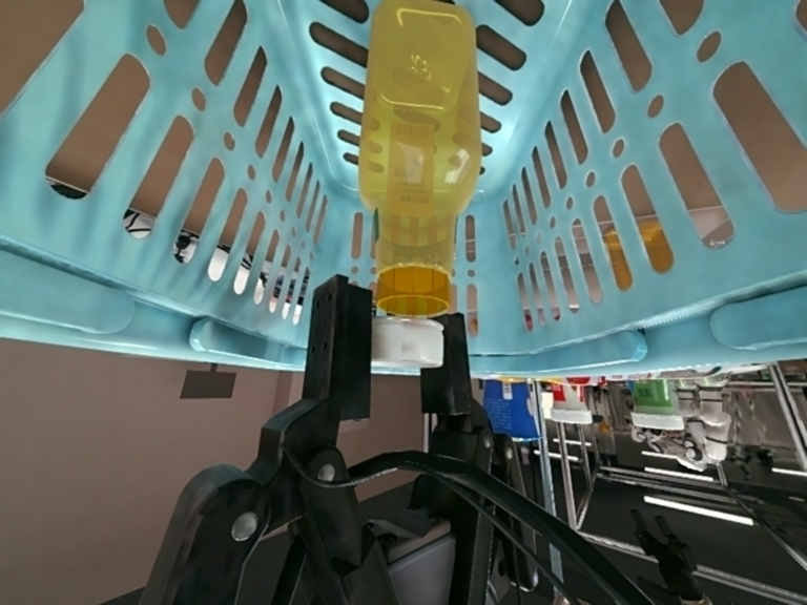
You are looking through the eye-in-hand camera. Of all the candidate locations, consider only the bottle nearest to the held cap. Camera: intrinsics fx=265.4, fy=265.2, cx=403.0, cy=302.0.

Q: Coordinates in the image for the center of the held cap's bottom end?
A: [399, 326]
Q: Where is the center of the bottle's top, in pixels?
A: [412, 307]
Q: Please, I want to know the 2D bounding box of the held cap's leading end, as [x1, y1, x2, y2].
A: [354, 315, 442, 333]
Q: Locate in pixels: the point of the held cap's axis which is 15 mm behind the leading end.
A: [397, 360]
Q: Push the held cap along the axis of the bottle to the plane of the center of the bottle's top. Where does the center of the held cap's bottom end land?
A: [399, 308]
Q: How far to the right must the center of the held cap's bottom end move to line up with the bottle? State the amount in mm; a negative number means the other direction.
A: 5.9
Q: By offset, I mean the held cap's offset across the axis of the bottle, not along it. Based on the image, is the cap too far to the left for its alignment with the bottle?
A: Yes
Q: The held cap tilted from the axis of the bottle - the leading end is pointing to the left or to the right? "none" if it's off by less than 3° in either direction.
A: none
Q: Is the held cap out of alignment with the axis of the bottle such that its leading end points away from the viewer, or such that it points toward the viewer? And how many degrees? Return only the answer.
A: Toward, 1°
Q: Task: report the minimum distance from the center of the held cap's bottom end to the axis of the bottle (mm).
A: 6.5 mm
